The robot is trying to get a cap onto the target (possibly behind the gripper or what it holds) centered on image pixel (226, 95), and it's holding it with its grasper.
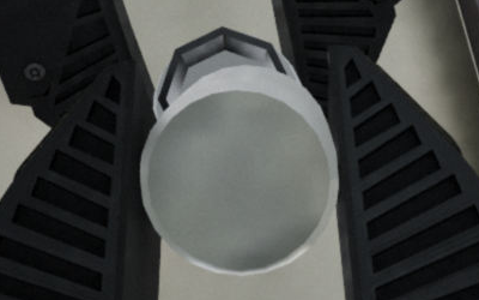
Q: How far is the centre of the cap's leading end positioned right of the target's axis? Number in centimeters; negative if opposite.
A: 0.37

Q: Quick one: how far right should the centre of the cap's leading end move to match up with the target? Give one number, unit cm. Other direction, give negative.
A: -0.37

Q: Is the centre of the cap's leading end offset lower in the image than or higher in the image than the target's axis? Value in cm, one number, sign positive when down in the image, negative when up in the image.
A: 1.01

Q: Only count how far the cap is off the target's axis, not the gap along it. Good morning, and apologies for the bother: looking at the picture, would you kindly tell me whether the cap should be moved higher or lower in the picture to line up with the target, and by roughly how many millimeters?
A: Higher, by 10.1 mm

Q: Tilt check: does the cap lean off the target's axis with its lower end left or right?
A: right

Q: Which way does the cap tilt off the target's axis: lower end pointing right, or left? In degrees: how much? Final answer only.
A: right, 3°

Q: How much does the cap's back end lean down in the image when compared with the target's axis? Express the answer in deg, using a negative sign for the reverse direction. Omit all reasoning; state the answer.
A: 11

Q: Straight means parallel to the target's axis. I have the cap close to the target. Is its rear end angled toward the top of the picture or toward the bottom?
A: Bottom

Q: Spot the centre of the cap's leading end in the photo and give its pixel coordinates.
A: [247, 150]

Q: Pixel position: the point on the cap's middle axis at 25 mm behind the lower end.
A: [238, 180]

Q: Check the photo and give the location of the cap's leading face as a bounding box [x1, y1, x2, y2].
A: [162, 64, 332, 232]

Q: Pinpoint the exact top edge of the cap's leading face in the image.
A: [246, 64]

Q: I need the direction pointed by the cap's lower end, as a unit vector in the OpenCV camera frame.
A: [0.02, -0.17, 0.99]

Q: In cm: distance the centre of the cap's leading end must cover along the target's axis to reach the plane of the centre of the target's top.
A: Hard to tell from nearly end-on: about 0.00 to 1.50 cm. A side view would help.

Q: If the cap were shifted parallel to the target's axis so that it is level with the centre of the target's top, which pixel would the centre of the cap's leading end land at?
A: [246, 150]

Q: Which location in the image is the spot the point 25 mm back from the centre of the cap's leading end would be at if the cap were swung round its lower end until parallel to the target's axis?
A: [248, 149]

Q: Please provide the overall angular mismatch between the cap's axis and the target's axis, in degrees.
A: 11°
